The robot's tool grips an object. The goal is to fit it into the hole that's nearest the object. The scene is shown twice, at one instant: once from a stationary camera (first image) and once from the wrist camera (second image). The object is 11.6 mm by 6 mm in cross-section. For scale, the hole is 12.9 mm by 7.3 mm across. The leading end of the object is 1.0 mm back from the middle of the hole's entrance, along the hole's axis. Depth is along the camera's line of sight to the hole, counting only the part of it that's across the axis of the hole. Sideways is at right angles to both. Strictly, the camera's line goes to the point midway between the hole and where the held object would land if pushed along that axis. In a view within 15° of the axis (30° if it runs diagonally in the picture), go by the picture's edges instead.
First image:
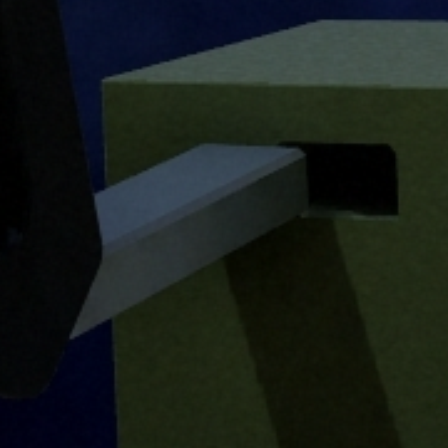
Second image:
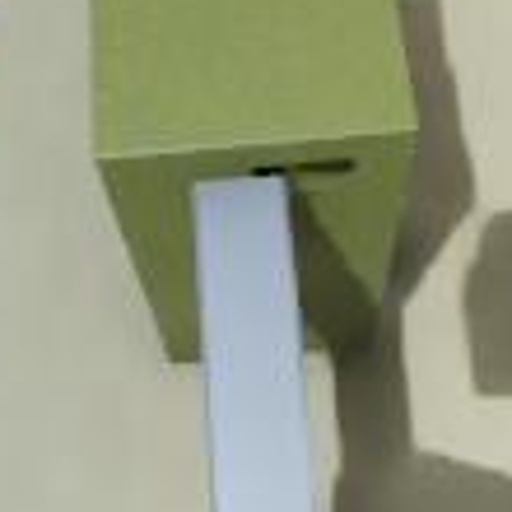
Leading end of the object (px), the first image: (252, 176)
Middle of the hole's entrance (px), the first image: (335, 180)
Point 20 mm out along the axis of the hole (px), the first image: (242, 217)
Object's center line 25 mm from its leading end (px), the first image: (127, 239)
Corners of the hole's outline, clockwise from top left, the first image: (272, 141), (396, 144), (398, 220), (275, 216)
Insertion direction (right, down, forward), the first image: [0.38, -0.10, 0.92]
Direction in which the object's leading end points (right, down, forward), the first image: [0.38, -0.16, 0.91]
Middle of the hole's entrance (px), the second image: (304, 177)
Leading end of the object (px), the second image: (239, 188)
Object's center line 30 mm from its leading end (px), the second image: (258, 427)
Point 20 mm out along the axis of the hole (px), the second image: (321, 326)
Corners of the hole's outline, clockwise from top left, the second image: (251, 167), (357, 158), (354, 186), (254, 195)
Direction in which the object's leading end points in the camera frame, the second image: [-0.07, -0.92, 0.38]
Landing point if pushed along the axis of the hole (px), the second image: (238, 182)
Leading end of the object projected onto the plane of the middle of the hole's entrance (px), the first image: (257, 174)

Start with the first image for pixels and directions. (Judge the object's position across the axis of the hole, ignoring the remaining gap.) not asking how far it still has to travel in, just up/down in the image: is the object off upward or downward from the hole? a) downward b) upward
b

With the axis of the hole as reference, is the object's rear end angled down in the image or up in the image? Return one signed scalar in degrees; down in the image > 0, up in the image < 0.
3

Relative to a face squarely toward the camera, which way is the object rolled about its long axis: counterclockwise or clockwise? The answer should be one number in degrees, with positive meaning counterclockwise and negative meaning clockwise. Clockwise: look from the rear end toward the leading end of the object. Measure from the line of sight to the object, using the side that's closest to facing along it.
-26

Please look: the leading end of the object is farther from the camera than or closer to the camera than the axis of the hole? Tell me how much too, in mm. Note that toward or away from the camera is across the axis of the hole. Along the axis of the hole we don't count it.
Farther, 7.6 mm

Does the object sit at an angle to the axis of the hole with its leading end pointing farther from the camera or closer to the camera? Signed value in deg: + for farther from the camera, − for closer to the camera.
-2
